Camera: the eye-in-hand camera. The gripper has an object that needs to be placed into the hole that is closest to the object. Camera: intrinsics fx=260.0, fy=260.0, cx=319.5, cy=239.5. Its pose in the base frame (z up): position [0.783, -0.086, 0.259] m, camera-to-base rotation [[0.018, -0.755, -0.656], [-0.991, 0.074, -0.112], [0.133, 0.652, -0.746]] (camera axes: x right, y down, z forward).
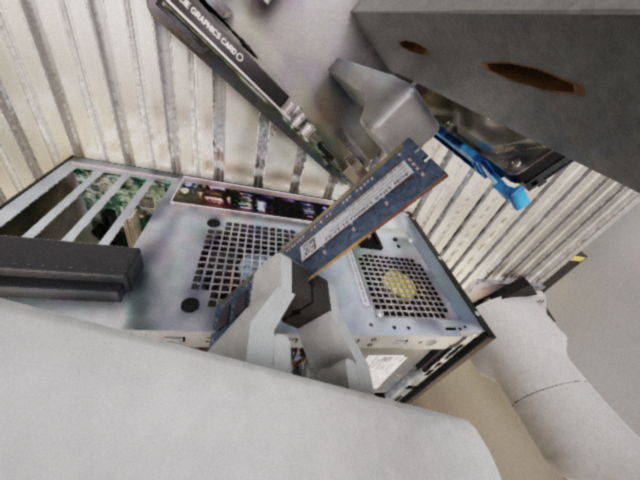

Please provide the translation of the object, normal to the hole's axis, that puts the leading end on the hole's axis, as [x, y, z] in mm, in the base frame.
[0.7, 0.7, 2.2]
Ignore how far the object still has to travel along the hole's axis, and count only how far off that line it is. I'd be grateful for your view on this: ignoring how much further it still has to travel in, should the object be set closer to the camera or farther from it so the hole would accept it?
closer
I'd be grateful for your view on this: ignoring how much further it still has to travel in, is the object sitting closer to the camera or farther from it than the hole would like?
farther
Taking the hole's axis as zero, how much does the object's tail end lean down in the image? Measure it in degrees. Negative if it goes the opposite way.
-1
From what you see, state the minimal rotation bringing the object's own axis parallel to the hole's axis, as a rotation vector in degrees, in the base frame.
[0, 0, 1]
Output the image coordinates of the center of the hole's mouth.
(523, 75)
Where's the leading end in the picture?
(426, 154)
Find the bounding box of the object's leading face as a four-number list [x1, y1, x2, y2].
[408, 136, 448, 176]
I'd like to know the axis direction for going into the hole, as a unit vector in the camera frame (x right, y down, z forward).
[0.70, -0.59, -0.39]
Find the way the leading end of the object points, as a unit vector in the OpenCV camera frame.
[0.71, -0.58, -0.40]
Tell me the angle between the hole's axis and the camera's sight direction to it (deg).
68
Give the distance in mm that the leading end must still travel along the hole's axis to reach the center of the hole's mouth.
32 mm
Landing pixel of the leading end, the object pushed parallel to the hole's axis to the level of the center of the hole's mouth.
(519, 76)
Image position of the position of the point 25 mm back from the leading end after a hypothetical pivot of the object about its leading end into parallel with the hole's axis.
(369, 201)
